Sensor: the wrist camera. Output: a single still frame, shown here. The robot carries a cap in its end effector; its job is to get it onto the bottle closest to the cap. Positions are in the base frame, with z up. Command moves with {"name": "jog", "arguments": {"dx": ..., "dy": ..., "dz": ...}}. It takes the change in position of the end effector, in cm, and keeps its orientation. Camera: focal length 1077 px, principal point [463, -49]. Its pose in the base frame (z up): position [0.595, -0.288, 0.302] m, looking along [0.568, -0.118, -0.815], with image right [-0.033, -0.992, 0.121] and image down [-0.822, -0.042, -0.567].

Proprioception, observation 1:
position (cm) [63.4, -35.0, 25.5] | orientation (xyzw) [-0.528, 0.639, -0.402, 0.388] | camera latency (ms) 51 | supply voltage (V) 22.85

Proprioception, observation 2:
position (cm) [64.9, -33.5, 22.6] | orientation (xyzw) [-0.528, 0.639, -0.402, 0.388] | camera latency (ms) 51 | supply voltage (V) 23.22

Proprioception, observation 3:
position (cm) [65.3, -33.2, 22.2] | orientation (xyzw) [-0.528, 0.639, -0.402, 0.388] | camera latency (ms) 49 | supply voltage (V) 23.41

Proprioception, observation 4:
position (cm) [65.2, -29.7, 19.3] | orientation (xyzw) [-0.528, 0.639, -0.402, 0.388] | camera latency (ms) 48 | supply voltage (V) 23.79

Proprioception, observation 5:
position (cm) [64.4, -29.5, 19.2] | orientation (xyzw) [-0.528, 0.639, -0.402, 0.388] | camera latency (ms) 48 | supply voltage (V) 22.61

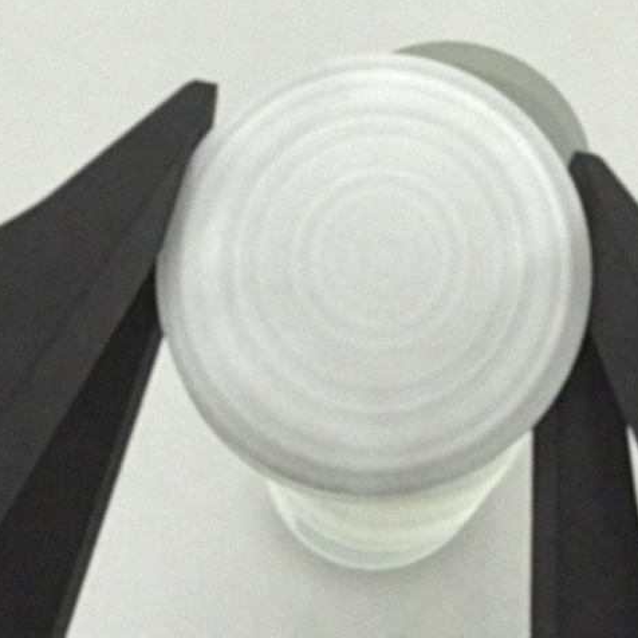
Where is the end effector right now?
[64.4, -29.5, 19.2]

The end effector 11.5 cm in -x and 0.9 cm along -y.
{"name": "jog", "arguments": {"dx": -11.5, "dy": -0.9, "dz": 0.0}}

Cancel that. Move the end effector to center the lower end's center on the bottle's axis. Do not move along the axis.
{"name": "jog", "arguments": {"dx": 1.9, "dy": -1.1, "dz": 0.0}}
